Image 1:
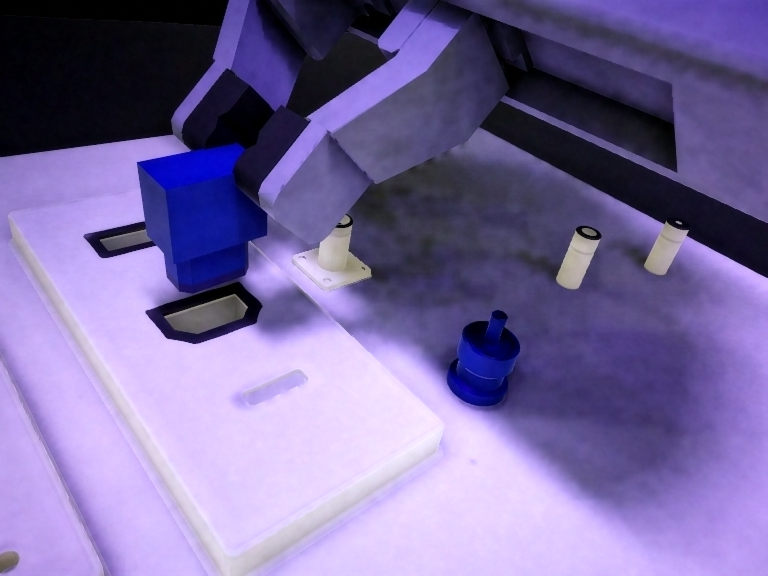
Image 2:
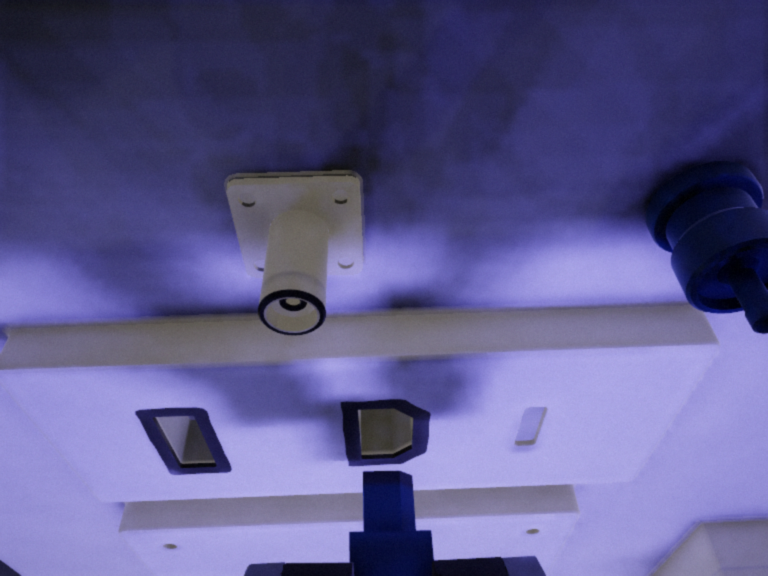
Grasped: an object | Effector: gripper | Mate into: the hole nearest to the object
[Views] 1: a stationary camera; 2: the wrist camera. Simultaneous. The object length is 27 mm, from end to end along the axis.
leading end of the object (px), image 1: (210, 275)
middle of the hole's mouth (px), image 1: (210, 313)
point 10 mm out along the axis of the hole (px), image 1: (209, 278)
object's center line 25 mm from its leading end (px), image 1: (204, 172)
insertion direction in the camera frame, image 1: [-0.17, 0.80, 0.58]
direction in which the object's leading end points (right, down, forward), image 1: [-0.12, 0.79, 0.60]
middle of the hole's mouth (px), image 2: (386, 435)
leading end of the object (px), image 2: (388, 490)
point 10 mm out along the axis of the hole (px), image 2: (388, 486)
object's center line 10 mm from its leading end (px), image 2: (390, 549)
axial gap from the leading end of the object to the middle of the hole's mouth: 10.8 mm
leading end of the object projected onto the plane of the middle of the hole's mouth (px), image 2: (386, 434)
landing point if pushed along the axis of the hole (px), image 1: (210, 313)

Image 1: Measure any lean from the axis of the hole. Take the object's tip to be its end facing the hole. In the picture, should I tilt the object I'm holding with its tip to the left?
Yes

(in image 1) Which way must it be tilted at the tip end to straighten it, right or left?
left

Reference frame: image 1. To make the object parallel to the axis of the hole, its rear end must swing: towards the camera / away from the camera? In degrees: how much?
away, 1°

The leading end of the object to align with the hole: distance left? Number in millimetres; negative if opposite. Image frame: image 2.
0.0
